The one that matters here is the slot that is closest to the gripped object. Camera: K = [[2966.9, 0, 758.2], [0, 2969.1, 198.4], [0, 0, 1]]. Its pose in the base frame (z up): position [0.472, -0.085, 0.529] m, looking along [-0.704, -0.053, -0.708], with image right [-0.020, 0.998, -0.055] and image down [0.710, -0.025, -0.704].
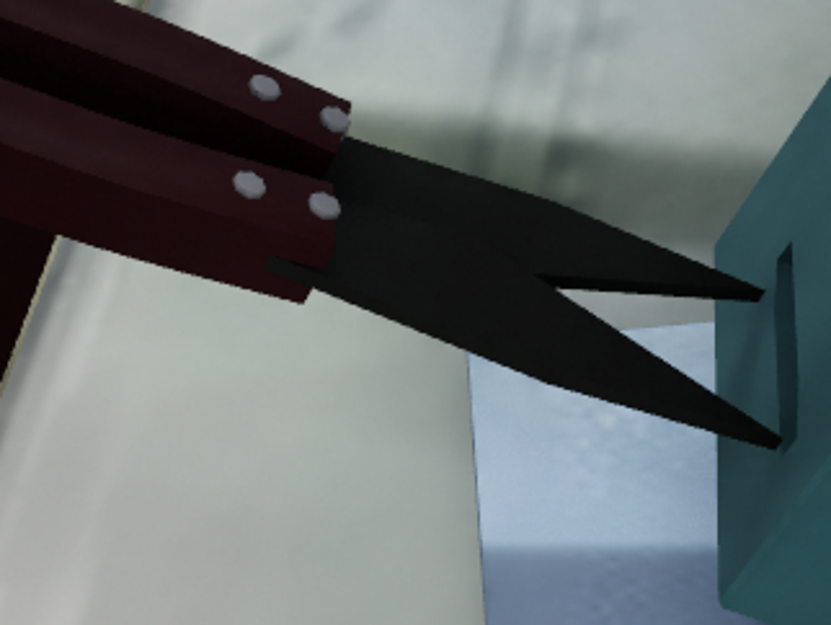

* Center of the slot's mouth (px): [786, 346]
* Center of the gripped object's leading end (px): [770, 368]
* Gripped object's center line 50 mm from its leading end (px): [256, 183]
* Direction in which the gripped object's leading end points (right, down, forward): [0.89, 0.34, 0.31]
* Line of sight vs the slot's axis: 70 degrees
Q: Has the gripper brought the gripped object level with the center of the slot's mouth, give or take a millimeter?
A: Yes
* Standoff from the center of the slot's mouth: 0 mm
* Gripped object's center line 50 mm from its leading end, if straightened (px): [258, 182]
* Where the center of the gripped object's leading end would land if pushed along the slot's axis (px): [772, 368]
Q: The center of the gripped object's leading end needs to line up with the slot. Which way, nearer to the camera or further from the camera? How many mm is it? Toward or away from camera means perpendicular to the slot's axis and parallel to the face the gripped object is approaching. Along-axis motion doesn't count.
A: Nearer, 1 mm
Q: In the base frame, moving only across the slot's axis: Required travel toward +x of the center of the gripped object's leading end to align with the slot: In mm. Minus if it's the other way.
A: -1
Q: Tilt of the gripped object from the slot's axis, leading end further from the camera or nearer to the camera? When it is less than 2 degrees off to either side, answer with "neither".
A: neither
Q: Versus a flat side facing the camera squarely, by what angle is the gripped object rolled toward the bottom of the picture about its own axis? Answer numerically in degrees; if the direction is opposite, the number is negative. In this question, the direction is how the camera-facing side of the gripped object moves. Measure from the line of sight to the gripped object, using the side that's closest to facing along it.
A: +33
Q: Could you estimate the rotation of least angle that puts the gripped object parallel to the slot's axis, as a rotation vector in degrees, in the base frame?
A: [0, 0, 0]
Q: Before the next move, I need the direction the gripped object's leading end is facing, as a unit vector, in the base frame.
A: [0.00, 0.86, -0.50]
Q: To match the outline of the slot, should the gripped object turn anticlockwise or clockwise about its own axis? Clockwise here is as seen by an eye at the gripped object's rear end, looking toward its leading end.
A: Clockwise
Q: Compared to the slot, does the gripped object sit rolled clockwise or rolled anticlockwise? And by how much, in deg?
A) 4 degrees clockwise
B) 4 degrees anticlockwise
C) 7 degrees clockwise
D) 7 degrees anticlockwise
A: D
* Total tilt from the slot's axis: 1 degree
